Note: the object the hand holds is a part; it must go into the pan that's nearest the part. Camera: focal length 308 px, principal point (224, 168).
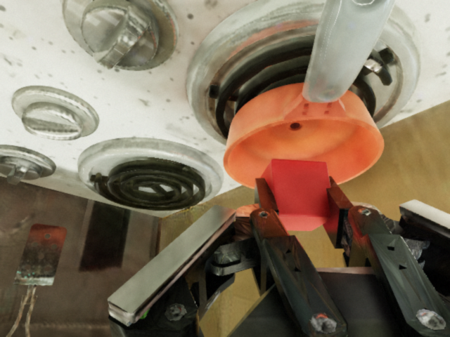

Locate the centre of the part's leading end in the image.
(290, 171)
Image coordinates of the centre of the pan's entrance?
(300, 161)
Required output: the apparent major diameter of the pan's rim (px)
151
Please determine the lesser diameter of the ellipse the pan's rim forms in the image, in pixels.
70
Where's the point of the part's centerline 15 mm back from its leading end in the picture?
(293, 196)
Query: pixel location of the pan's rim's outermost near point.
(296, 119)
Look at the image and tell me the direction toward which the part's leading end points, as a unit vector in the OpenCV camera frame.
[-0.01, -0.91, 0.42]
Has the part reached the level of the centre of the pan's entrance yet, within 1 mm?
no
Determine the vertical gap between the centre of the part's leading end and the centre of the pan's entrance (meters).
0.0090
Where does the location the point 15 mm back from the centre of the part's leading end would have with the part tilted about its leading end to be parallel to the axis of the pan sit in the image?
(292, 196)
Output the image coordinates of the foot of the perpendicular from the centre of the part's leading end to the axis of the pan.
(301, 175)
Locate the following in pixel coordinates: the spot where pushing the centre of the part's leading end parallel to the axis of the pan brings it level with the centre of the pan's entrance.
(288, 156)
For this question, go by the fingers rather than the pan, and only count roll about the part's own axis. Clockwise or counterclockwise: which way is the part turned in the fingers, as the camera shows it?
clockwise
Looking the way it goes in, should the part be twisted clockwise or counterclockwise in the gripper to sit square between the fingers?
It should be twisted counterclockwise in the gripper.
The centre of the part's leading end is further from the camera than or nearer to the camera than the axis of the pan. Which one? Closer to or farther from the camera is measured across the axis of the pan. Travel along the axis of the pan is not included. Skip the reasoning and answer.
nearer
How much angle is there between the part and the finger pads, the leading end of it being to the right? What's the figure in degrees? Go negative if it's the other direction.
+0.1
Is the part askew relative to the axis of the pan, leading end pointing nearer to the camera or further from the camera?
nearer
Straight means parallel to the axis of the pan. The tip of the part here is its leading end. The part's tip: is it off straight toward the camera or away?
Toward, by 2.8°.
